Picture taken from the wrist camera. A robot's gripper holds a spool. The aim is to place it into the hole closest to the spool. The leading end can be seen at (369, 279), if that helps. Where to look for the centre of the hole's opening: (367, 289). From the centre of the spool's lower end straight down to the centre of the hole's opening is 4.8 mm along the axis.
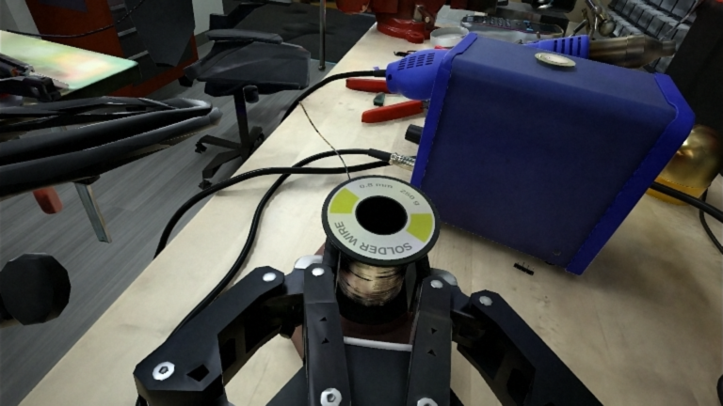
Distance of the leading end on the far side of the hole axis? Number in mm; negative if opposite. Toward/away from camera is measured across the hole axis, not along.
3.5
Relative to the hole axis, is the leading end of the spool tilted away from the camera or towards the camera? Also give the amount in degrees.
away, 6.0°
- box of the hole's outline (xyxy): [317, 251, 416, 335]
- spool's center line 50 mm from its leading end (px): (380, 220)
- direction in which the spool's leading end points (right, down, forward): [-0.09, 0.69, 0.72]
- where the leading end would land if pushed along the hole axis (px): (368, 284)
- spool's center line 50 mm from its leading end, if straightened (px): (381, 213)
